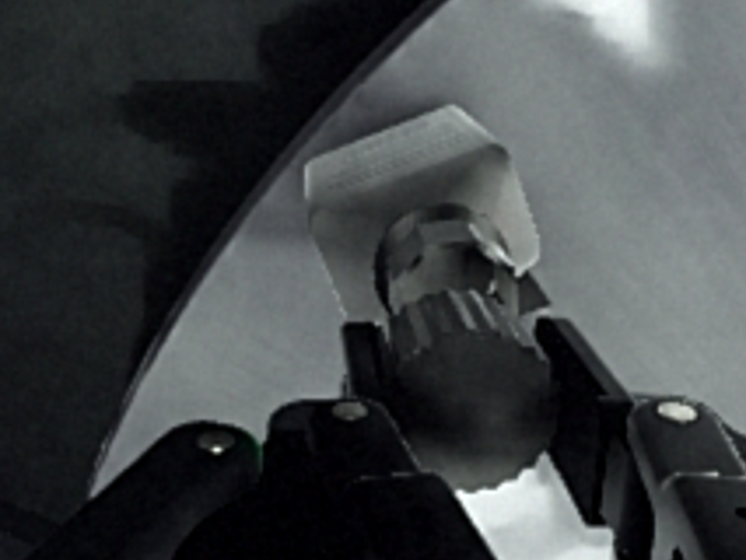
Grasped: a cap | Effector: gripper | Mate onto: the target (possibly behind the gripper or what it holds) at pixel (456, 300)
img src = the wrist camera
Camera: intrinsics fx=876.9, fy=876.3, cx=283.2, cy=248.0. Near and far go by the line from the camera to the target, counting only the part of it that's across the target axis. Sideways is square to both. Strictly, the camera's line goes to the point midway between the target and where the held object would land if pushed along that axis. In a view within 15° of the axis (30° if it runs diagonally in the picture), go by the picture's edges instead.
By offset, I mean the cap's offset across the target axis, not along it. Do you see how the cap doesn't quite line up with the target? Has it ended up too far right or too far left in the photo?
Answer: It's ended up too far left.
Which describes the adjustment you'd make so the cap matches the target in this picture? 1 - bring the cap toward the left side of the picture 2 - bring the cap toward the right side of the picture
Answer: 2
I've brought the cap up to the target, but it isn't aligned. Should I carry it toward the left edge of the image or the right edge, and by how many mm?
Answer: The right edge, 6.9 mm
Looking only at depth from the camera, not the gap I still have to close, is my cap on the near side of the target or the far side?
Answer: It's on the far side.
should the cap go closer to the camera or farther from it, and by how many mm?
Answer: closer to the camera, 3.9 mm
